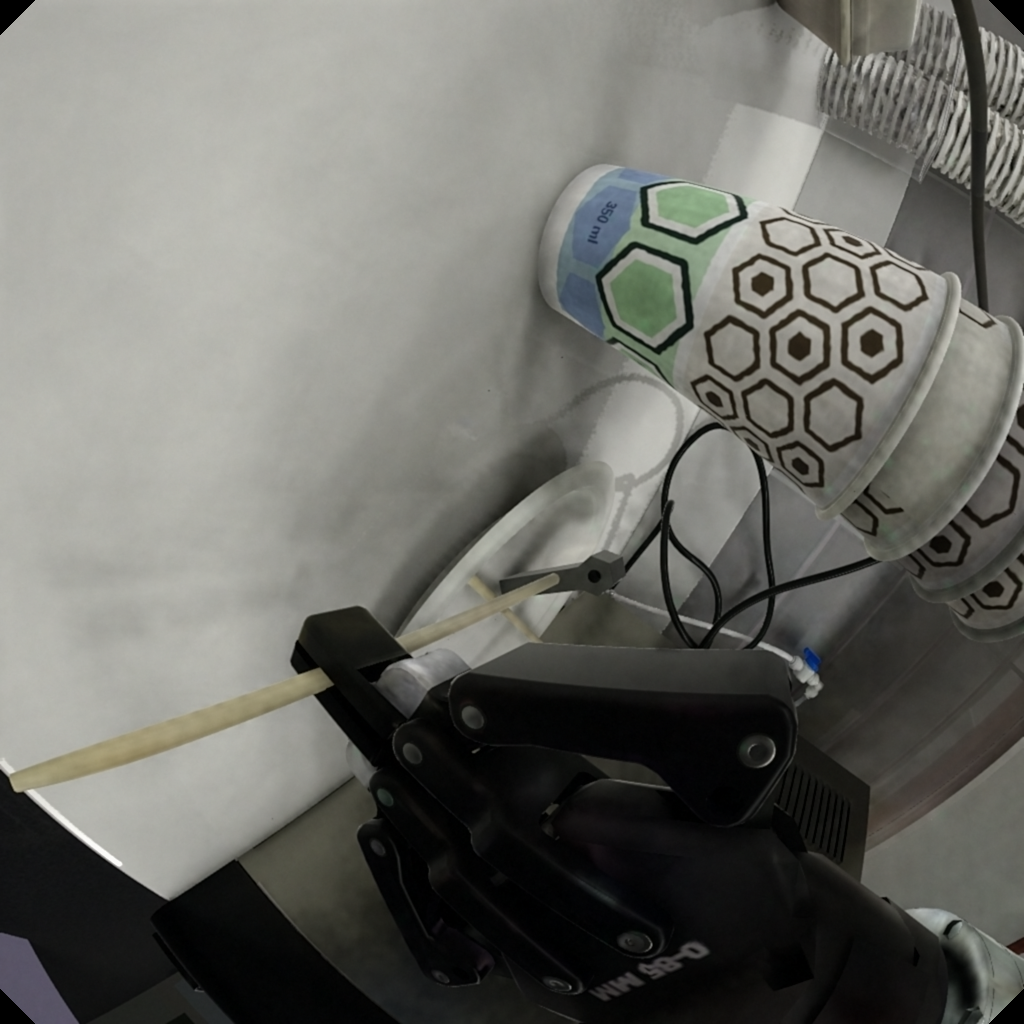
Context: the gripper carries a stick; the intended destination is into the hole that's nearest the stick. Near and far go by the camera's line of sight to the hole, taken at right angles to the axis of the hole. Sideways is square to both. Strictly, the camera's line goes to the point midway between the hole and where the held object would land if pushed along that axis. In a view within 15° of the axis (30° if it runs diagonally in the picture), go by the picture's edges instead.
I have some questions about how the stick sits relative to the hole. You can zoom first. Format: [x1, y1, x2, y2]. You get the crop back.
[520, 530, 630, 640]
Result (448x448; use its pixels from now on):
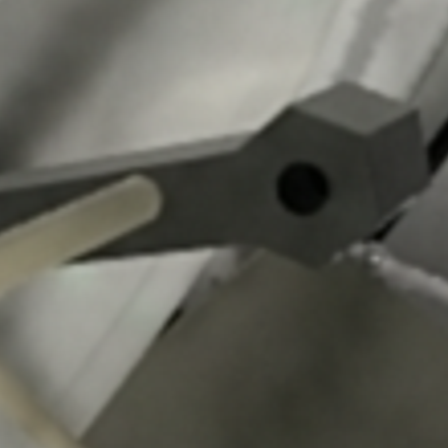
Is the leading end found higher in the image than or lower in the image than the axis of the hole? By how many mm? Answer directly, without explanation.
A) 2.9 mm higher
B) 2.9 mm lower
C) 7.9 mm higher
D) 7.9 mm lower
C
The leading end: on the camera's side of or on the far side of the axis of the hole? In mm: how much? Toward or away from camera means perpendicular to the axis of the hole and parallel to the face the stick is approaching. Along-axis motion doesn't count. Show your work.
Leading end at (141, 198), hole at (302, 188)
Gap along the axis ≈ 28.1 mm
Pushed straight in, it lands at (220, 163)
Its miss has a component of 62.8 px away from the camera
Scale that way ≈ 7.06 px/mm
Offset = 62.8 / 7.06 = 8.9 mm
=> 8.9 mm to the far side
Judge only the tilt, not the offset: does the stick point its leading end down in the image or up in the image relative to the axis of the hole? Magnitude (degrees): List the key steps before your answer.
Leading end at (141, 198)
30 mm back along its center line: (34, 247)
If it were straight, that would be at (35, 245)
The difference has a component of 1.9 px down in the image
At about 9.34 px/mm, that's 1.9 / 9.34 = 0.2 mm
Its tail end leans asin(0.2 / 30) = 0° that way
=> 0 deg
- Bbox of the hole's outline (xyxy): [275, 161, 329, 216]
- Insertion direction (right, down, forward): [0.46, -0.04, 0.89]
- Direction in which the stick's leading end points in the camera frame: [0.46, -0.05, 0.89]
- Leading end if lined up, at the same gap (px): (231, 227)
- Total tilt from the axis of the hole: 1 deg
